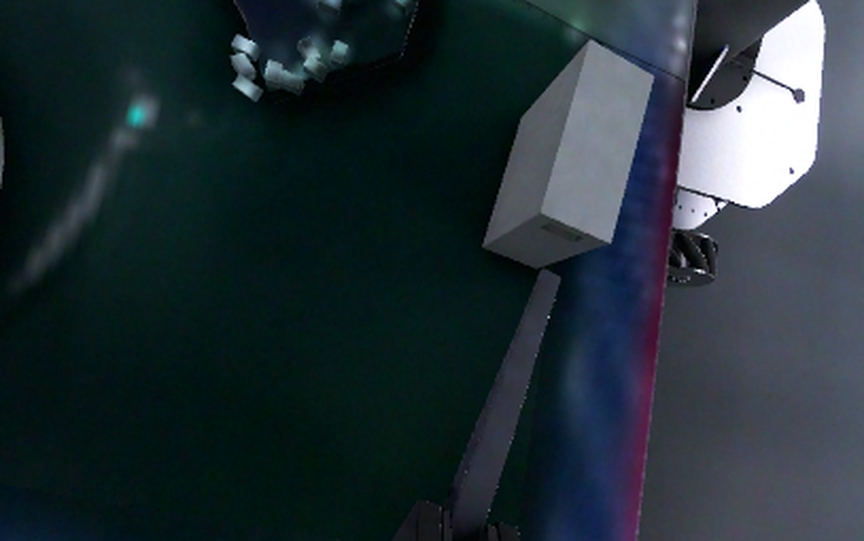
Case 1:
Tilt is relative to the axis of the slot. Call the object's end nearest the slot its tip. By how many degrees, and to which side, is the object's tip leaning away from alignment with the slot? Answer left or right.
4 degrees, right
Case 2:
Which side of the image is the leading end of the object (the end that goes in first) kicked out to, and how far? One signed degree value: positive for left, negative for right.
-4°
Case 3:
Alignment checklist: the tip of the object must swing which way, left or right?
left
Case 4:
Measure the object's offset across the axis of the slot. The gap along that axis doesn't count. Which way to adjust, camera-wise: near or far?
Near.
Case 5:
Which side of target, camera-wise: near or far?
Far.
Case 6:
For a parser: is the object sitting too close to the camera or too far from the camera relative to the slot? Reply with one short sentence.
It is too far from the camera.
